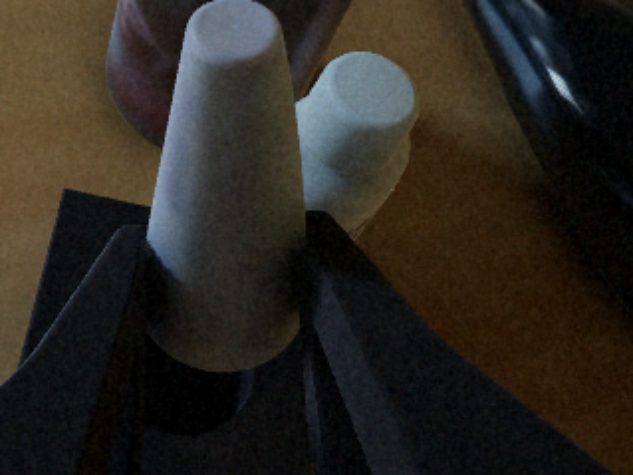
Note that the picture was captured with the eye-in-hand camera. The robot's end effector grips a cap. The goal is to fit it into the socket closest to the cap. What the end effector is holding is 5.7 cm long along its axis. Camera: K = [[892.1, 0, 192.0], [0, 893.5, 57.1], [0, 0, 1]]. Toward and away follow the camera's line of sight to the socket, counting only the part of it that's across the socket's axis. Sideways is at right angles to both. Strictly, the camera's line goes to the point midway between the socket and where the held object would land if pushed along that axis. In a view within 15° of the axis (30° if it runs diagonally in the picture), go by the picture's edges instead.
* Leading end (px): [221, 297]
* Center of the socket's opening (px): [179, 359]
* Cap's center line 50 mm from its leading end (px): [232, 71]
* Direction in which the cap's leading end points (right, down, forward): [0.00, 0.64, 0.76]
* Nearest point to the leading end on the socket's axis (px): [208, 306]
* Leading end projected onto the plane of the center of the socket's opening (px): [191, 350]
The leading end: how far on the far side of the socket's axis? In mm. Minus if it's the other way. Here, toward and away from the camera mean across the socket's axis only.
+2.3
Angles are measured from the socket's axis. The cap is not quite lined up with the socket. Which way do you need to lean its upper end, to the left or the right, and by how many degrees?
To the right, 11°
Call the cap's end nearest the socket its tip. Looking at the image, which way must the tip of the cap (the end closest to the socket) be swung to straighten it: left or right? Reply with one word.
left
